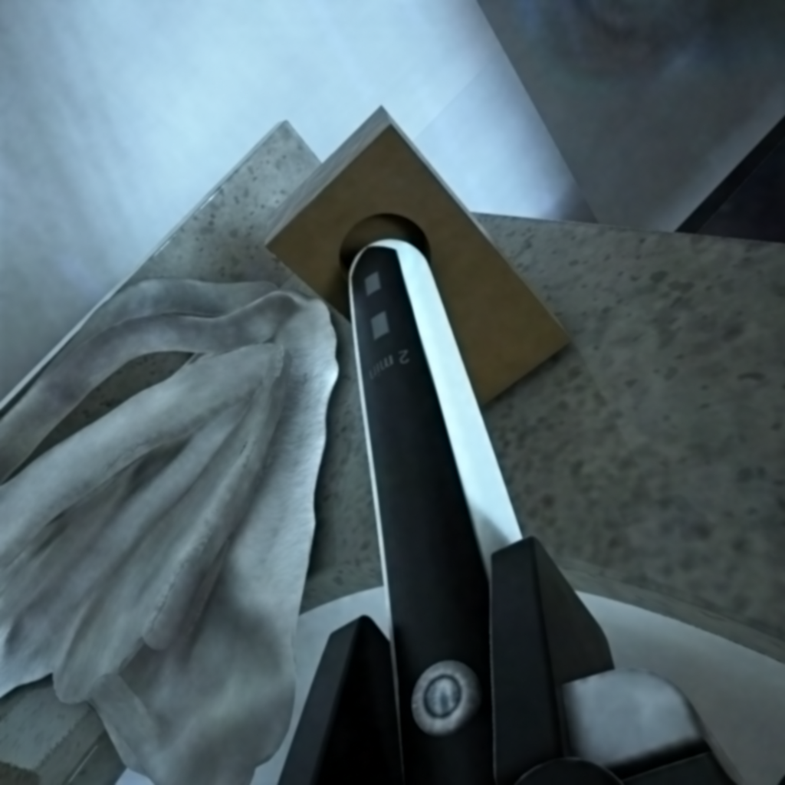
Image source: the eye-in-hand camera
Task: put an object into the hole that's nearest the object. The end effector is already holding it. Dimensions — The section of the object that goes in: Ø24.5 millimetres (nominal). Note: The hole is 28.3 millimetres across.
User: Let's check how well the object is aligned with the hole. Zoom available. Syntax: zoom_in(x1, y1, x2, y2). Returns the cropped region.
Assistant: zoom_in(230, 160, 630, 560)
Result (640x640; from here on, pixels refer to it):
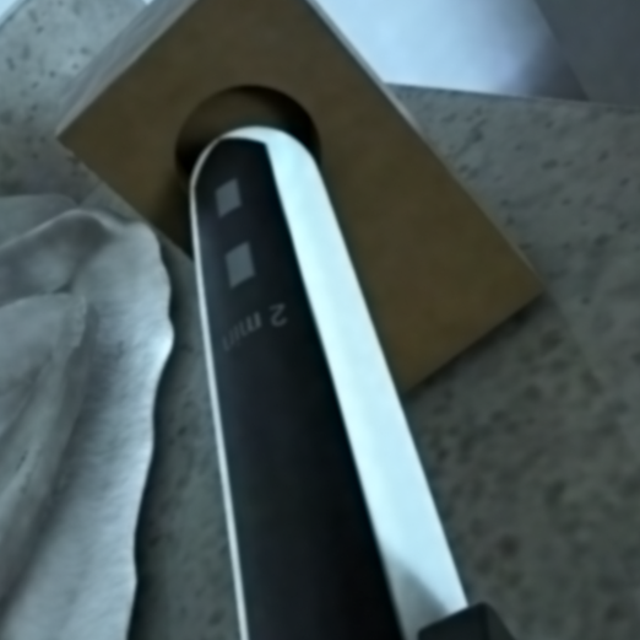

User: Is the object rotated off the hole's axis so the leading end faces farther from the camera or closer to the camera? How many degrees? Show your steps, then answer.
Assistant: Leading end at (253, 181)
50 mm back along its center line: (291, 355)
If it were straight, that would be at (293, 330)
The difference has a component of 24.1 px farther from the camera
At about 5.66 px/mm, that's 24.1 / 5.66 = 4.3 mm
Its tail end leans asin(4.3 / 50) = 5° that way, so its leading end points closer to the camera
=> Closer, 5°

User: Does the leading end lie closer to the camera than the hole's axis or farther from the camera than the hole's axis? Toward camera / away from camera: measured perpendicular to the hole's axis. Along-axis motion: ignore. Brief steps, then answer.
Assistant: Leading end at (253, 181), hole at (248, 157)
Gap along the axis ≈ 6.9 mm
Pushed straight in, it lands at (249, 165)
Its miss has a component of 7.8 px farther from the camera
Scale that way ≈ 4.92 px/mm
Offset = 7.8 / 4.92 = 1.6 mm
=> Farther

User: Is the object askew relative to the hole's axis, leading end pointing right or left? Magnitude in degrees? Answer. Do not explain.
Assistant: Right, 1°

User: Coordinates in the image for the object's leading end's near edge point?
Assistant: (238, 125)

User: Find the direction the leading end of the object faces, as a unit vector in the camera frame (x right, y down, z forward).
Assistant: [-0.11, -0.65, 0.75]
